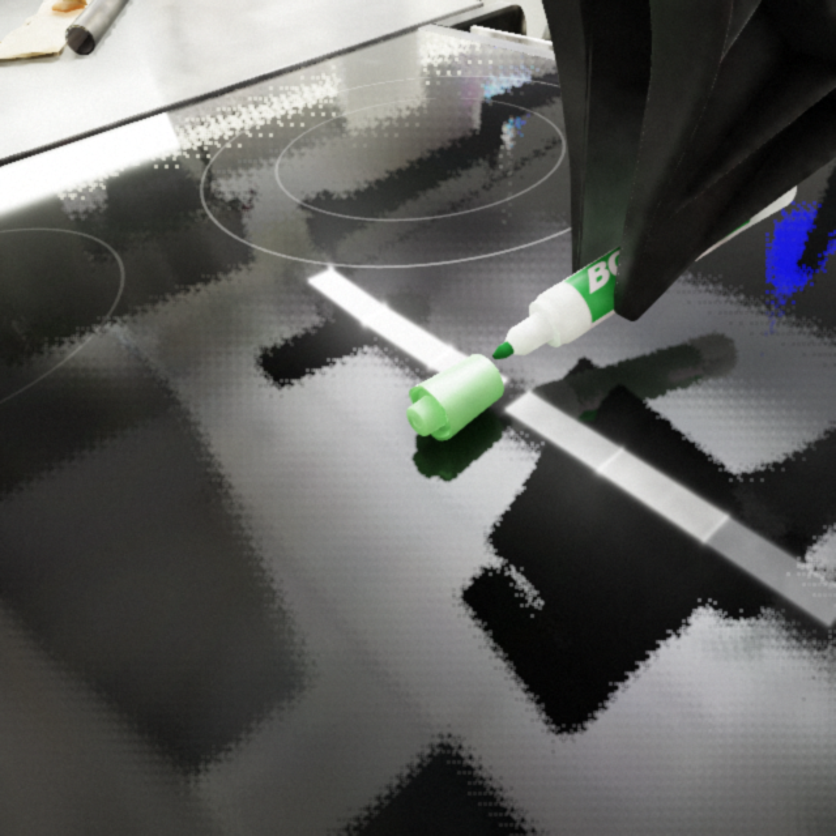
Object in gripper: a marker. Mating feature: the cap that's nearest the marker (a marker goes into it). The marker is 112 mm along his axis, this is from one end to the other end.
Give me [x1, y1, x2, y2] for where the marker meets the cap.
[440, 290, 580, 430]
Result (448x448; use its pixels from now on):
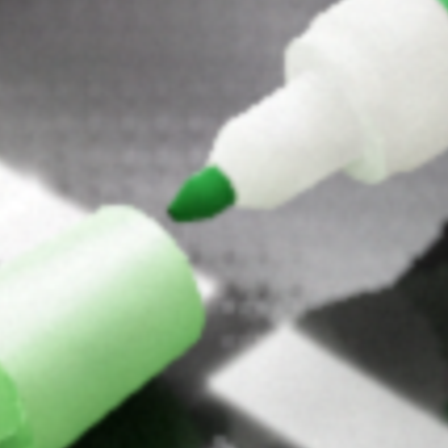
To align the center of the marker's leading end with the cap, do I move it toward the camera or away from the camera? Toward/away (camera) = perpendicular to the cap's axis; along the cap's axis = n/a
Away
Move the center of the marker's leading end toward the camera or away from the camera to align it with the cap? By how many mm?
3.6 mm away
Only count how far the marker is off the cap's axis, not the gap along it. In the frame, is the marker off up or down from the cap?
up
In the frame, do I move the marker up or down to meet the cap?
down
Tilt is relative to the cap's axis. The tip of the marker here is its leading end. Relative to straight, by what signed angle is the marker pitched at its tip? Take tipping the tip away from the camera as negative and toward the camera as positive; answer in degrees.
-16°
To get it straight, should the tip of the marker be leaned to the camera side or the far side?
Lean it 16° to the camera side.
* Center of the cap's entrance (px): (145, 277)
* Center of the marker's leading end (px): (172, 216)
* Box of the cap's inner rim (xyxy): [94, 211, 198, 342]
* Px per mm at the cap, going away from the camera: 5.5
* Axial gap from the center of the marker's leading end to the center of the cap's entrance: 3.9 mm
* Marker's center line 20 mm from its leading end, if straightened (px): (316, 122)
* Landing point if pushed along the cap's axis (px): (142, 235)
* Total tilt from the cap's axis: 16 degrees
